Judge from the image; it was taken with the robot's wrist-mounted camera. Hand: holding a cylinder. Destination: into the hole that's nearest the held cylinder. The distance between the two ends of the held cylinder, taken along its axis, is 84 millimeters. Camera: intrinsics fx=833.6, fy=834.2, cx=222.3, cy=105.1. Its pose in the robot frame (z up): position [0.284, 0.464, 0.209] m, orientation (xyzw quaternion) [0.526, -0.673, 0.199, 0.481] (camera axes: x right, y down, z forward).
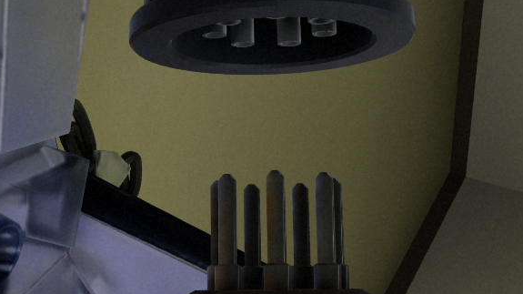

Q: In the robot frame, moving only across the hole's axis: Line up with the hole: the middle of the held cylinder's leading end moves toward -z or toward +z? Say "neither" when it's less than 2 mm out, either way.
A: neither
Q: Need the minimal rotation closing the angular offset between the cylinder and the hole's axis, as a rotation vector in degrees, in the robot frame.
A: [0, -1, 2]
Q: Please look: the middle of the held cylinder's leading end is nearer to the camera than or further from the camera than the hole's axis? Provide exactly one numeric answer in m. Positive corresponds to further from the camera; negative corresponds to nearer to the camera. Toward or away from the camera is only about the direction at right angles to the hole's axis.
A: 0.0000
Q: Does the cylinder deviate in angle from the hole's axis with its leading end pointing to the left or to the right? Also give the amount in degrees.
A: 1° right
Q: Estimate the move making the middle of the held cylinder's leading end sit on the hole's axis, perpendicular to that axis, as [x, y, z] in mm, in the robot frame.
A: [0.0, 0.0, 0.0]
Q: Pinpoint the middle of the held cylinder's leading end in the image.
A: (275, 178)
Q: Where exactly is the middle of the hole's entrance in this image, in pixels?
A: (271, 45)
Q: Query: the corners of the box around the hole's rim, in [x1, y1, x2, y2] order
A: [171, 17, 373, 66]
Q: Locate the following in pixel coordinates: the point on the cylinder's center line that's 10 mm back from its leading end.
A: (277, 277)
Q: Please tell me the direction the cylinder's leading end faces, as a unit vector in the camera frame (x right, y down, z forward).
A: [-0.01, -0.98, 0.20]
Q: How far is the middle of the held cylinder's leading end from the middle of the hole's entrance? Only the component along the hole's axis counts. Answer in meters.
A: 0.0141 m
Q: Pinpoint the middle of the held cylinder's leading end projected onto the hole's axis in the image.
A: (275, 178)
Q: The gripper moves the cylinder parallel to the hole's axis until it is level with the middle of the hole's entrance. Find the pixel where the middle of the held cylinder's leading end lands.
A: (271, 45)
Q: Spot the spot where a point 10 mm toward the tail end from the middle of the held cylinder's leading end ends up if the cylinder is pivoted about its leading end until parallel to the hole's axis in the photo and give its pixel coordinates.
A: (278, 277)
